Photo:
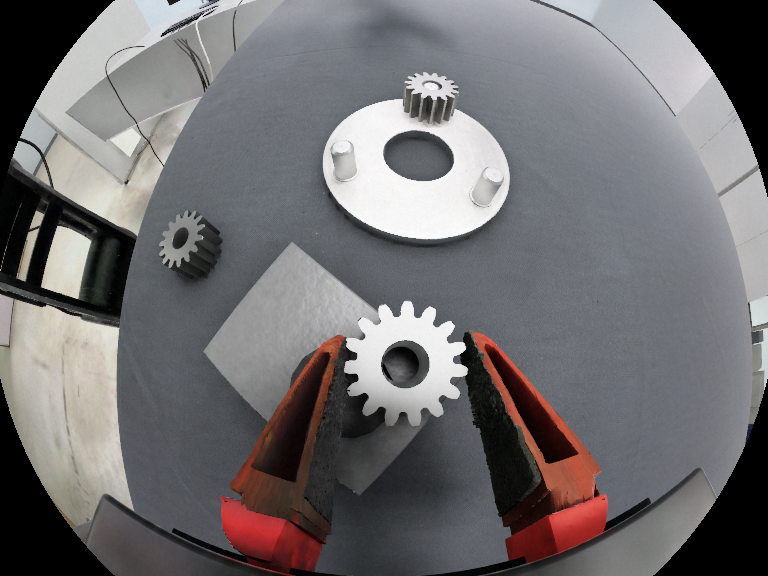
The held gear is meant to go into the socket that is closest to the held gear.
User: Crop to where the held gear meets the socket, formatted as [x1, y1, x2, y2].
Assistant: [240, 150, 590, 500]
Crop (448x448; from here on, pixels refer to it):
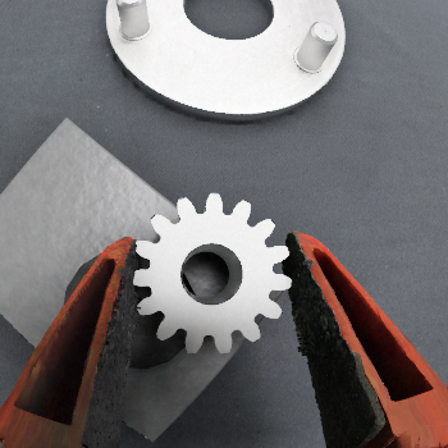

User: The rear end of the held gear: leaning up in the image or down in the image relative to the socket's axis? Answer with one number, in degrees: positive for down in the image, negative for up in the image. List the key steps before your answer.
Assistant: Leading end at (205, 274)
20 mm back along its center line: (210, 274)
If it were straight, that would be at (210, 276)
The difference has a component of 2.5 px up in the image
At about 3.72 px/mm, that's 2.5 / 3.72 = 0.7 mm
Its rear end leans asin(0.7 / 20) = 2° that way, so its leading end points down in the image
=> -2

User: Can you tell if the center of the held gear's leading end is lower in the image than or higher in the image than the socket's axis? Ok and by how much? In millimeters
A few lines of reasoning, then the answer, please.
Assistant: Leading end at (205, 274), socket at (129, 316)
Gap along the axis ≈ 1.8 mm
Pushed straight in, it lands at (205, 274)
Its miss has a component of 42.9 px up in the image
Scale that way ≈ 3.0 px/mm
Offset = 42.9 / 3.0 = 14.3 mm
=> Higher, 14.3 mm

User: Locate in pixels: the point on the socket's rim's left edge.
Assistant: (62, 311)

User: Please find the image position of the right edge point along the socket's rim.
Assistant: (199, 317)

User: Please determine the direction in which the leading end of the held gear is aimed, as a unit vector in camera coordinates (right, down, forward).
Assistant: [0.00, 0.28, 0.96]

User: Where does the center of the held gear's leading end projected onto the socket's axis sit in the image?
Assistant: (128, 317)
